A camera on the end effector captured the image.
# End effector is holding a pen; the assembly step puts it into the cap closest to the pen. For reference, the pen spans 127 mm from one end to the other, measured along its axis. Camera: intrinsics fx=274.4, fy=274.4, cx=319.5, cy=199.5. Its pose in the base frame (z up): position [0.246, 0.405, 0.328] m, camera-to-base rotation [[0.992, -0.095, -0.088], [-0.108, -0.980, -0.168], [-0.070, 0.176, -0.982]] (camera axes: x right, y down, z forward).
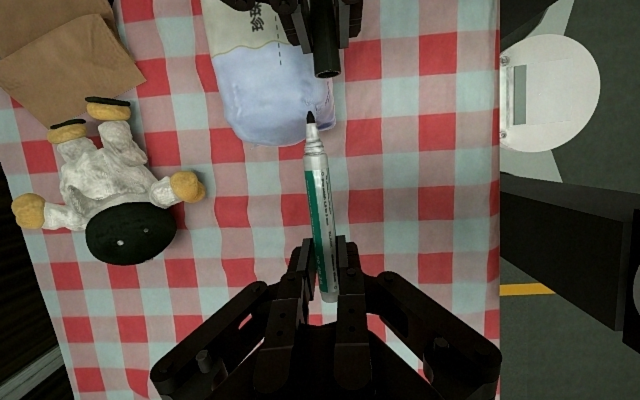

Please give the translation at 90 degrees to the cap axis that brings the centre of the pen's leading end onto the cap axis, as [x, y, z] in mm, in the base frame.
[13.2, 0.0, -3.4]
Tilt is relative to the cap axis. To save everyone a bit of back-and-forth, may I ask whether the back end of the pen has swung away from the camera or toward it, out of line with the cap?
Away
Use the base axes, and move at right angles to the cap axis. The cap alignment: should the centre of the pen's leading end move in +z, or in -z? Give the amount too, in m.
Hard to tell from this view: probably between 0.0070 m -z and 0.0030 m +z. I'd look again from closer, or from another side.
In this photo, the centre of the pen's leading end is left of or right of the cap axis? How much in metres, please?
0.0134 m left
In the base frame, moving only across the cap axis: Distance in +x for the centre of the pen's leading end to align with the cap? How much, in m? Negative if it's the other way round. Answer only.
0.0132
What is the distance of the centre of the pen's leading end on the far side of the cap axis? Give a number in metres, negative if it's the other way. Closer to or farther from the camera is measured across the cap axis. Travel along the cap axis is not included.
-0.0027
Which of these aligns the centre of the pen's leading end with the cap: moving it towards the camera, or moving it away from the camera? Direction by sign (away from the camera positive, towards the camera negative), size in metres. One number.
0.0027
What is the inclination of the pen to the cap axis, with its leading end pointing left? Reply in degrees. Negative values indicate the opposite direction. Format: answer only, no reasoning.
0
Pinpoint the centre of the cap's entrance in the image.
[328, 74]
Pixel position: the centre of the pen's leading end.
[309, 110]
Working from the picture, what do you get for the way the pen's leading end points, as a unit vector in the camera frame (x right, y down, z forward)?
[-0.12, -0.97, -0.21]
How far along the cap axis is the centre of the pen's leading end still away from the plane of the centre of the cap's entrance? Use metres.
0.0200 m
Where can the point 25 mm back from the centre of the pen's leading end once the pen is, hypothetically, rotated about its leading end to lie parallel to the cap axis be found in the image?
[314, 152]
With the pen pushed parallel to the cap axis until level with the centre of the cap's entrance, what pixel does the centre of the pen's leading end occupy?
[305, 76]
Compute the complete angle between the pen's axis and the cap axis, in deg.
2
